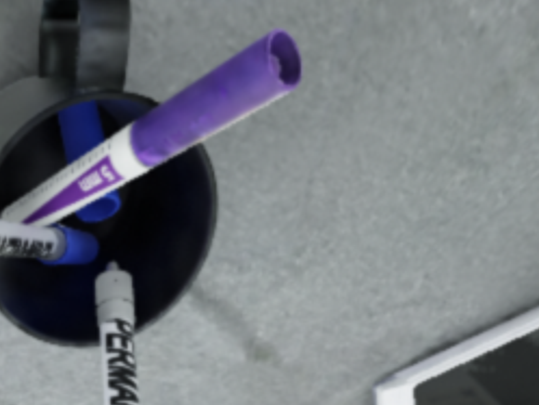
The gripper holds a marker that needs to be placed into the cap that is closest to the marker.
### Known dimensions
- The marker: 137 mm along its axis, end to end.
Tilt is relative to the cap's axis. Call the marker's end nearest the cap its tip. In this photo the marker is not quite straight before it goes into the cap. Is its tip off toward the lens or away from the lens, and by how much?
Away from the lens, 10.5°
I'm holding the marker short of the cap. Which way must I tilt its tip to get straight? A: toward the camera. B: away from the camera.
A
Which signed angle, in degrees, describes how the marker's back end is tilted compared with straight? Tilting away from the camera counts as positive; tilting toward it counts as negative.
-10.5°
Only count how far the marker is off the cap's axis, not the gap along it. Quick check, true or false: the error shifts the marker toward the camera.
True
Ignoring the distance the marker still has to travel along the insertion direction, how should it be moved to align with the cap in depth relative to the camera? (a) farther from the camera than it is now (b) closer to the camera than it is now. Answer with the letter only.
a
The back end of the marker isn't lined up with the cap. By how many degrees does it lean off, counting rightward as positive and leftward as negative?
-6.8°
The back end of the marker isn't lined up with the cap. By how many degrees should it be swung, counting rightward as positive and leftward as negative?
+6.8°
